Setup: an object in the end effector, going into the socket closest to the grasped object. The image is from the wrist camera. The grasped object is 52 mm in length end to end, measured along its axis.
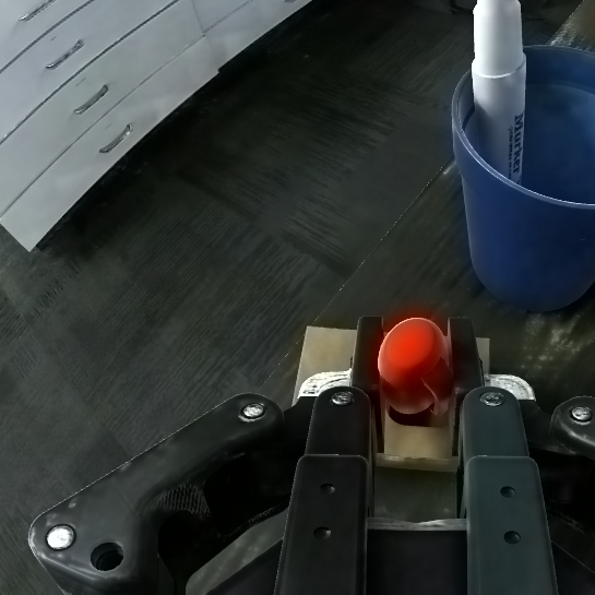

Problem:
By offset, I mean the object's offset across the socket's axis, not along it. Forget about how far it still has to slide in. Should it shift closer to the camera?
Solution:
Yes
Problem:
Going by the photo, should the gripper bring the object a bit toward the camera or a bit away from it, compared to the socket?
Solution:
A bit toward the camera, 2.0 mm.
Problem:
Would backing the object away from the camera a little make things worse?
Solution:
Yes
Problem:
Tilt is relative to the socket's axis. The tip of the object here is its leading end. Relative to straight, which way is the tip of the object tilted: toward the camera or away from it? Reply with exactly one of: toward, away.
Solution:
away
